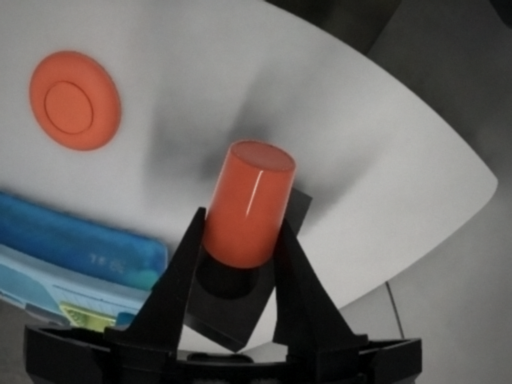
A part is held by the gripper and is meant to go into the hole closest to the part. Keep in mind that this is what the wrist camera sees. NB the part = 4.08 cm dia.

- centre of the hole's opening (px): (227, 268)
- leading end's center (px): (238, 239)
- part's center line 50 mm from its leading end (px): (262, 160)
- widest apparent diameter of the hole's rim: 66 px
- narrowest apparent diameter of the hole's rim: 57 px
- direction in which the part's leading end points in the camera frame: [-0.25, 0.81, 0.52]
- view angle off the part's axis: 47°
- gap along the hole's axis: 27 mm
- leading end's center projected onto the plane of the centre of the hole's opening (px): (229, 262)
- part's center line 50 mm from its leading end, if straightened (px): (263, 173)
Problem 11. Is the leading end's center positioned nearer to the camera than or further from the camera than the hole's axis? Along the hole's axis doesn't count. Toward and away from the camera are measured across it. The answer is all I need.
further
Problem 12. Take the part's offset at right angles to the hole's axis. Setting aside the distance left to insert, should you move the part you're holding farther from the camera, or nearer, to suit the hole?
Nearer
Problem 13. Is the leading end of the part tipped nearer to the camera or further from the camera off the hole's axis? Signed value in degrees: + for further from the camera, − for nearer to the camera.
-11
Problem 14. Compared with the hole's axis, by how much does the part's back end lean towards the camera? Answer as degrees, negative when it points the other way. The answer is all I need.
-11
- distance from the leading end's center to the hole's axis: 5 mm
